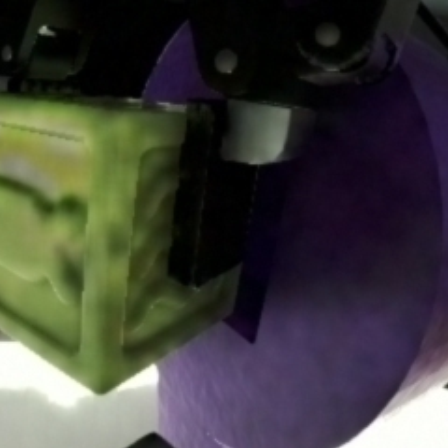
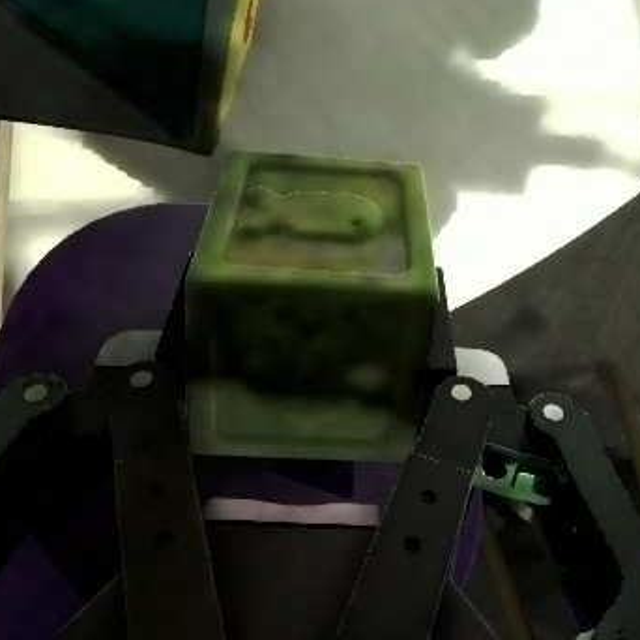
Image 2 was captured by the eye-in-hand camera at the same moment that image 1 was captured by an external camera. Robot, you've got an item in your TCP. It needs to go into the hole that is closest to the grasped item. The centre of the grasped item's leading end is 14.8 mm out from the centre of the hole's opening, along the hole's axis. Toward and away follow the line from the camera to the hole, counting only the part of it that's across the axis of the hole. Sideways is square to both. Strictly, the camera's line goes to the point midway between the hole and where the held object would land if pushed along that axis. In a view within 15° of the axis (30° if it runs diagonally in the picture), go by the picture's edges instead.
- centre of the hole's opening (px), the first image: (216, 223)
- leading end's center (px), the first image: (169, 198)
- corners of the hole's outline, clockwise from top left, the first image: (183, 122), (293, 149), (254, 346), (164, 272)
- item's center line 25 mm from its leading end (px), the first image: (109, 210)
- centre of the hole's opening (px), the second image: (273, 382)
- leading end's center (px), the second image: (309, 373)
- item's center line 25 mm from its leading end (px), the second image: (314, 303)
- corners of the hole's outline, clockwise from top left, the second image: (205, 281), (355, 344), (352, 501), (160, 433)
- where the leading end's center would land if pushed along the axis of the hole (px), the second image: (283, 406)
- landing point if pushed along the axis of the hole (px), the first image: (211, 198)
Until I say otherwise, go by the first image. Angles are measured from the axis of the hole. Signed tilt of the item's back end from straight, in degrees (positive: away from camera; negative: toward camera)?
-24°
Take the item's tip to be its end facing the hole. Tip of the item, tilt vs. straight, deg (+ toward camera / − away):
-24°
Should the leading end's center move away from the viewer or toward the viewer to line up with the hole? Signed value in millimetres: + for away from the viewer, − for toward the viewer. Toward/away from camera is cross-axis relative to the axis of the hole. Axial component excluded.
-2.2
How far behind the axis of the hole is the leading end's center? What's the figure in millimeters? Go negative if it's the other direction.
+2.2
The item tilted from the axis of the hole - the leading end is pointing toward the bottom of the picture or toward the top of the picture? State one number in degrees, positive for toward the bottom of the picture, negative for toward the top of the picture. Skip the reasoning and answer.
-8
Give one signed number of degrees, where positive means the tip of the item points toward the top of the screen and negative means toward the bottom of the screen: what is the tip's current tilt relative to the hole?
8
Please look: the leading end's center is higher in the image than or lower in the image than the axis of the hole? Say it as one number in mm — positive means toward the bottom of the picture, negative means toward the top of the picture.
-7.6
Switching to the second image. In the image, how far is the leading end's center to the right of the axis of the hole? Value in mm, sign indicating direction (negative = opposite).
+6.6
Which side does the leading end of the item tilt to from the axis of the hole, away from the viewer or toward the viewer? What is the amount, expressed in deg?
away, 10 deg
